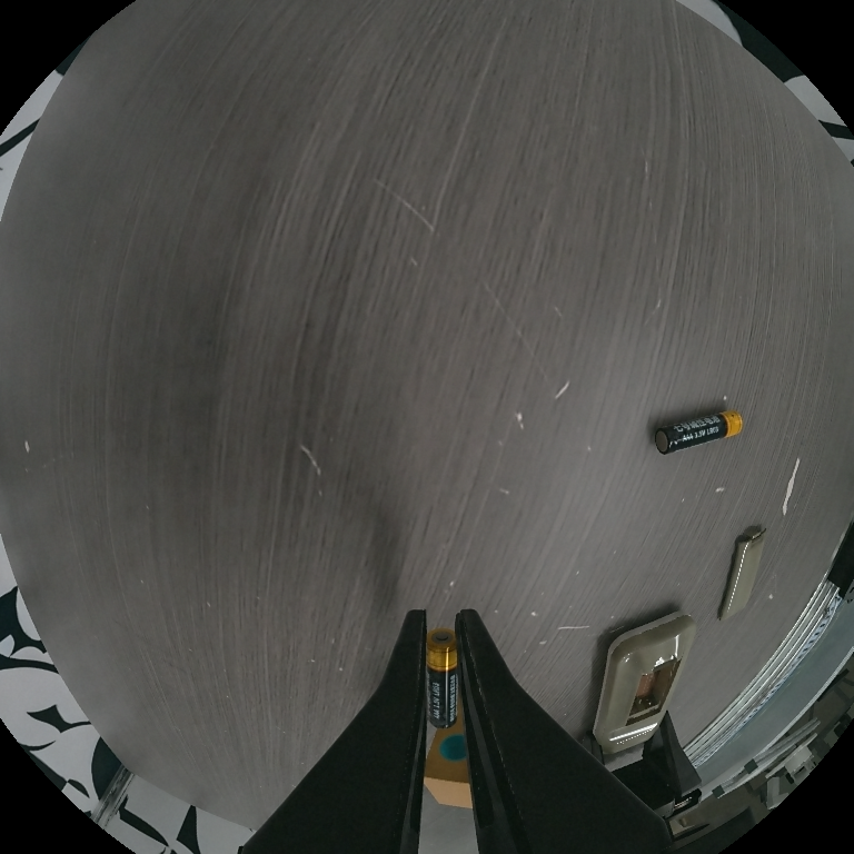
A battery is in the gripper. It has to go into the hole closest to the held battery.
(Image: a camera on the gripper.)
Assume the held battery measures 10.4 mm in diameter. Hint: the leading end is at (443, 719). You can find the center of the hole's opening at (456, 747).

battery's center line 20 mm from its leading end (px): (442, 686)
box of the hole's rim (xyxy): [441, 735, 470, 759]
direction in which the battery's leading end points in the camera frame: [0.03, 0.99, 0.10]
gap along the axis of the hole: 28 mm
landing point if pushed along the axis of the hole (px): (454, 747)
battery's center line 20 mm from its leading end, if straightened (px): (432, 692)

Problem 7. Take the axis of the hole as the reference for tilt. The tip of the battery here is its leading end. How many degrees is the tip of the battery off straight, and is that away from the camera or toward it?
4°, toward the camera

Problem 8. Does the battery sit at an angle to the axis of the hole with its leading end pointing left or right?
left

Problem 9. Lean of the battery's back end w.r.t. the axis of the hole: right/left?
right
